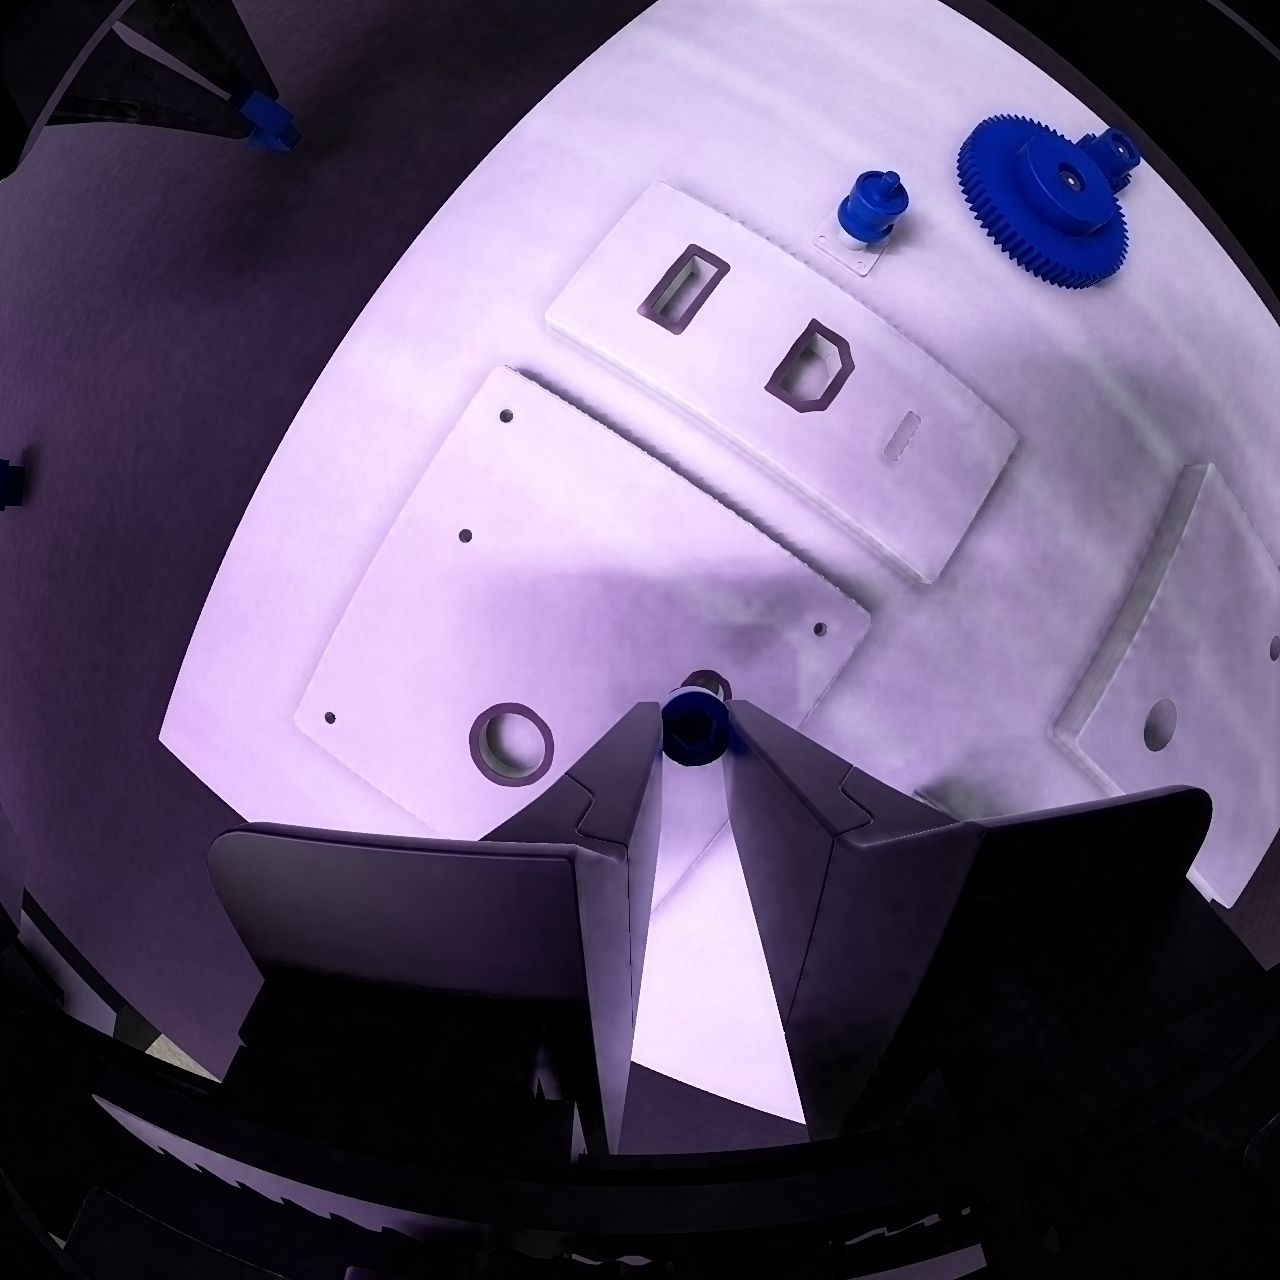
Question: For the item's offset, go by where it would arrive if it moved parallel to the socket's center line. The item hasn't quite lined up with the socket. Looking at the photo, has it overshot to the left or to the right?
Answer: It has overshot to the left.
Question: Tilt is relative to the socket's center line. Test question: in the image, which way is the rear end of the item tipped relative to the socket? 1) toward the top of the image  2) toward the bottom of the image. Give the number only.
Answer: 1
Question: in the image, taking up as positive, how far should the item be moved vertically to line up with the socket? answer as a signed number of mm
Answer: -1.5 mm
